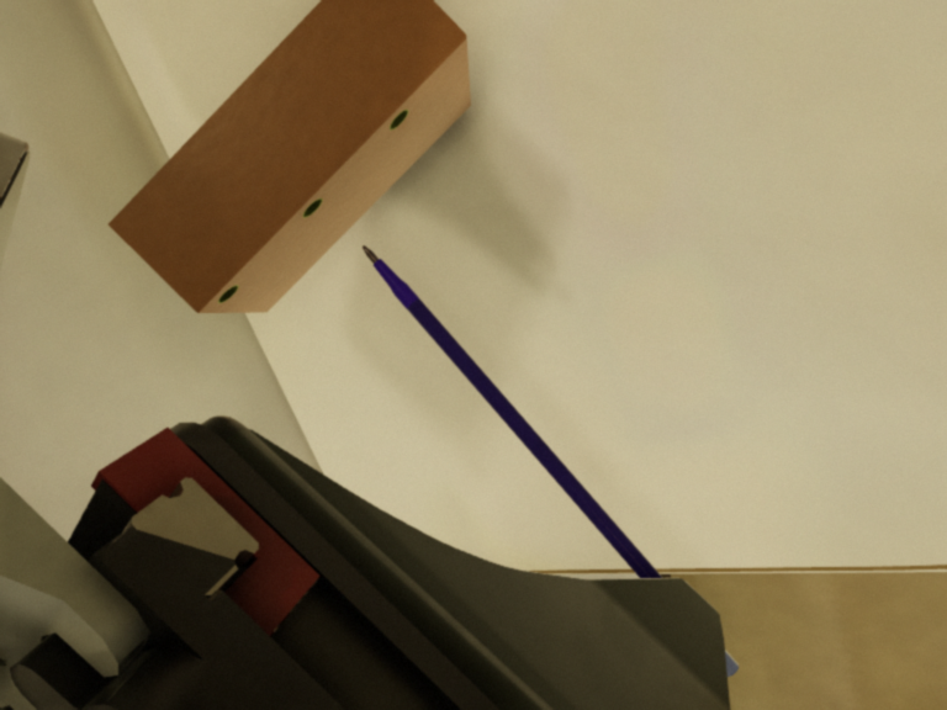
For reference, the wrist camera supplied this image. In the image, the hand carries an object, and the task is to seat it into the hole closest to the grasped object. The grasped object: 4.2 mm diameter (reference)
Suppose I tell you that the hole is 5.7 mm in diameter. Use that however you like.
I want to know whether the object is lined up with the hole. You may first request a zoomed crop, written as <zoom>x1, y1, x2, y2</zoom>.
<zoom>290, 150, 490, 350</zoom>
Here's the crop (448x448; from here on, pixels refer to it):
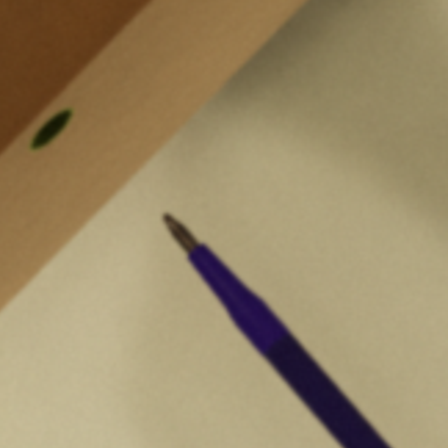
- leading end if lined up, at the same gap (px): [140, 219]
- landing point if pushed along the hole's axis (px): [80, 129]
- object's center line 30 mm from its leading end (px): [339, 416]
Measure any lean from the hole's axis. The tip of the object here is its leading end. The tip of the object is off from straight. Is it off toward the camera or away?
away
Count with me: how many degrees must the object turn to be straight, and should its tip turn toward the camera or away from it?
8 degrees, toward the camera.
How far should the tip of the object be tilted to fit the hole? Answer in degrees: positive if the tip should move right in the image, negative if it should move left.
-4°
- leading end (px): [164, 215]
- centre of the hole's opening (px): [51, 129]
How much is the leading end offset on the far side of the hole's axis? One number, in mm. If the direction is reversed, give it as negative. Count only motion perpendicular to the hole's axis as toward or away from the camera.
7
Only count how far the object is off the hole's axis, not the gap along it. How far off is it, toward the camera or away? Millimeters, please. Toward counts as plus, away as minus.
-7 mm
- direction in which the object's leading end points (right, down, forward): [-0.65, -0.75, 0.11]
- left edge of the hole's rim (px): [32, 148]
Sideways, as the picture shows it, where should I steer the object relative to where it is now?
Further left
